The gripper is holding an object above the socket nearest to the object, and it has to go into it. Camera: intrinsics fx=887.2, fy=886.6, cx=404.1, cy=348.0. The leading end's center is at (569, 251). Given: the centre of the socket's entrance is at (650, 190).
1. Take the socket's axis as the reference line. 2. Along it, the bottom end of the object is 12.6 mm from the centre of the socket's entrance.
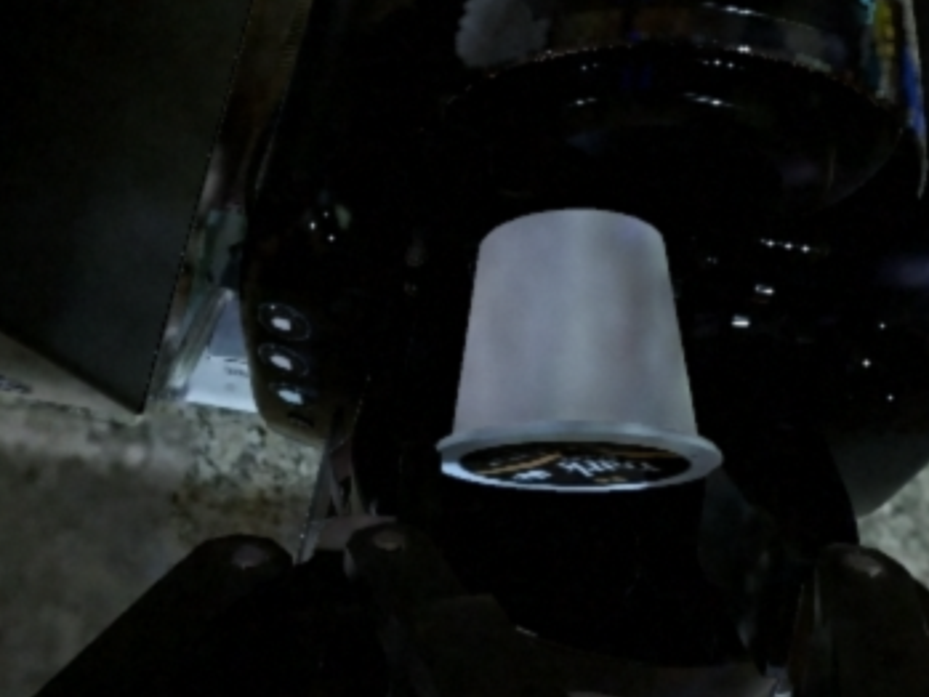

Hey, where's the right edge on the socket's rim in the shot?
(778, 198)

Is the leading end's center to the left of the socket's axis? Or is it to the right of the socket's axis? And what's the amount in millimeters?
left, 14.1 mm

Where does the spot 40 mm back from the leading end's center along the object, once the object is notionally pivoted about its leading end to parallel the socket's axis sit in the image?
(545, 448)

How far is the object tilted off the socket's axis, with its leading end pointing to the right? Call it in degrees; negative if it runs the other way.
-7

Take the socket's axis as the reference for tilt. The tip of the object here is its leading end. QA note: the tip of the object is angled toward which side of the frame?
Left

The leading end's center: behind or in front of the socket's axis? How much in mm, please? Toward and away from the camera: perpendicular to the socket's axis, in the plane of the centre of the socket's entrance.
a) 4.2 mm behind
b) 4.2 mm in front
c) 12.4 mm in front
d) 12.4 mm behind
a

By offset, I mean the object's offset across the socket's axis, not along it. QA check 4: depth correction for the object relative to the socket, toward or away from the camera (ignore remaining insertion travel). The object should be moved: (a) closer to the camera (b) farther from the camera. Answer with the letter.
a

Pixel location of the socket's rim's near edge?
(663, 124)

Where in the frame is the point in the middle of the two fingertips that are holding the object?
(565, 490)

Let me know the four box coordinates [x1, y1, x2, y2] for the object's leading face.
[478, 208, 664, 286]

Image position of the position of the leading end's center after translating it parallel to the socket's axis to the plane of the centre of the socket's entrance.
(576, 194)

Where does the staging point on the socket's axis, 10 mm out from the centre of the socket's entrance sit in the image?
(646, 236)
